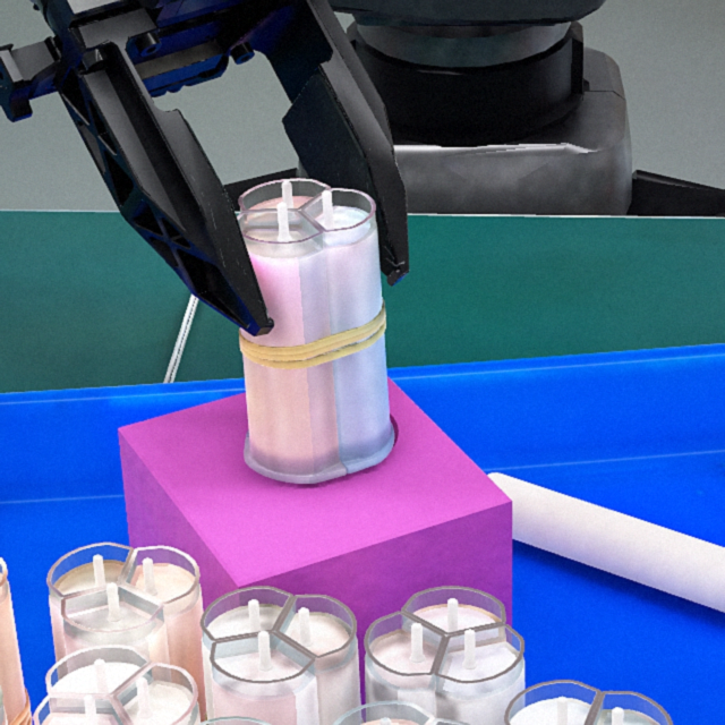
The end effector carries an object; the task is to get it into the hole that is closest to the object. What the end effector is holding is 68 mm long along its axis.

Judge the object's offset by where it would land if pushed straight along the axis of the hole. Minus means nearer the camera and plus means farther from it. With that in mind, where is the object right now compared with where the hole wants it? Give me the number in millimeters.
-5.0 mm
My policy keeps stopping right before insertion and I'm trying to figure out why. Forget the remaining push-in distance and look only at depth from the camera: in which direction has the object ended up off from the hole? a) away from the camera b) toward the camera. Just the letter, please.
b
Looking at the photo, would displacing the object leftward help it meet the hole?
No
